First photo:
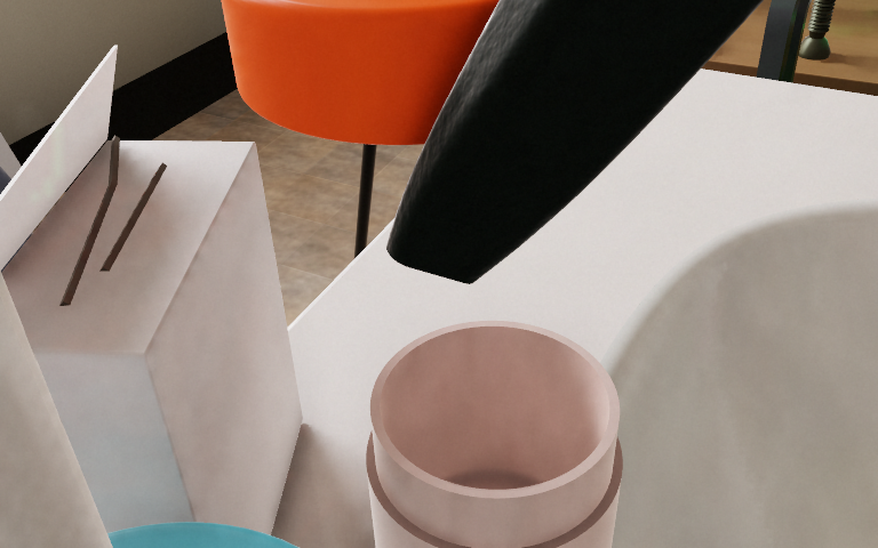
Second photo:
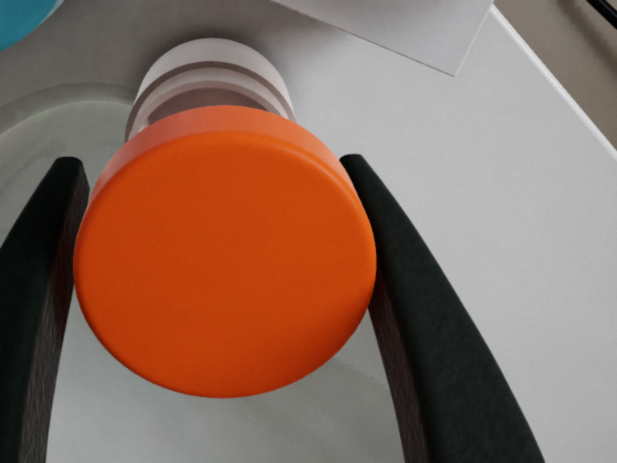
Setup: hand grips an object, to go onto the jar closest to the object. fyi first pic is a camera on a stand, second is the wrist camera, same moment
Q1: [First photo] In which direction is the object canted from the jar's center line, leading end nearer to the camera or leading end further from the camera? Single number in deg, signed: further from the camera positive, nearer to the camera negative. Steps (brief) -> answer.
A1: Leading end at (416, 64)
10 mm back along its center line: (412, 0)
If it were straight, that would be at (413, 1)
The difference has a component of 0.4 px further from the camera
At about 2.31 px/mm, that's 0.4 / 2.31 = 0.2 mm
Its tail end leans asin(0.2 / 10) = 1° that way, so its leading end points nearer to the camera
Final answer: -1
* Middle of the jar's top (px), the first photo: (493, 399)
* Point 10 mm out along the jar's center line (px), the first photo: (494, 362)
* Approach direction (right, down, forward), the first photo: [0.03, 0.80, 0.59]
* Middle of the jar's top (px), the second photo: (212, 165)
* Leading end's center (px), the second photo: (226, 237)
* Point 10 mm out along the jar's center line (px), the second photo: (212, 177)
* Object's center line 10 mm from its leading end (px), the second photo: (227, 260)
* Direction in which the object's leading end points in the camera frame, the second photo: [-0.12, -0.43, 0.89]
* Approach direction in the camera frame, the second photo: [-0.10, -0.44, 0.89]
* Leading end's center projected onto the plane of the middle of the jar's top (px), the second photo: (226, 126)
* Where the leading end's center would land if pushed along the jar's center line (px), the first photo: (431, 398)
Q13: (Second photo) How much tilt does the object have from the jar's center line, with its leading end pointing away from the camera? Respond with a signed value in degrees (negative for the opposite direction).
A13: 0
